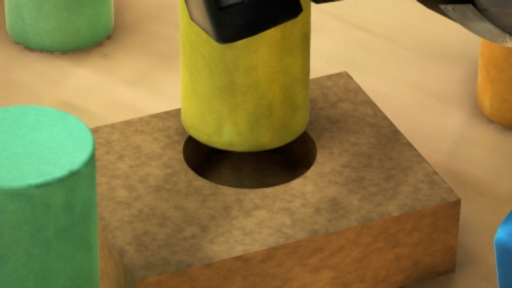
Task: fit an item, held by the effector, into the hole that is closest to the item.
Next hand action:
Shift the item 1.5 mm right and 13.0 mm closer to the camera. Then guide it straight in.
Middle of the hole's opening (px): (249,150)
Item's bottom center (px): (245,119)
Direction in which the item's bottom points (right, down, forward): [-0.01, 0.85, 0.53]
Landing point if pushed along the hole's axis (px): (245,126)
